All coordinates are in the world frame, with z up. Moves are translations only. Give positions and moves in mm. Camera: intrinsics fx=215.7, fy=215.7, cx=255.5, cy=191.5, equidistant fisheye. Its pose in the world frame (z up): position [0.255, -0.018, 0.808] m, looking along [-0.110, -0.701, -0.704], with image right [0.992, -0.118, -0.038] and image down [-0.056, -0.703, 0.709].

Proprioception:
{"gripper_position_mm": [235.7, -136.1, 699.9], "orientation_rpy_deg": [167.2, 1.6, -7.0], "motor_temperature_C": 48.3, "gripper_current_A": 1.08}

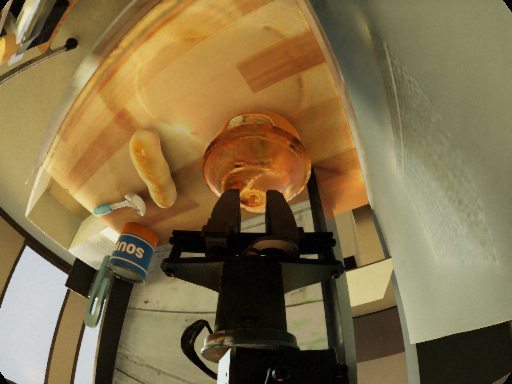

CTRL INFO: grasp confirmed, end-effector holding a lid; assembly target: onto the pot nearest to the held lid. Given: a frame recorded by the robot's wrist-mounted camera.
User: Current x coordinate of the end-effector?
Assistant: 235.7 mm

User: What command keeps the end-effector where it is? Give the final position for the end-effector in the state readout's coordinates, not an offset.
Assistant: [235.7, -136.1, 699.9]

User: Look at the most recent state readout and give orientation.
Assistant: [167.2, 1.6, -7.0]
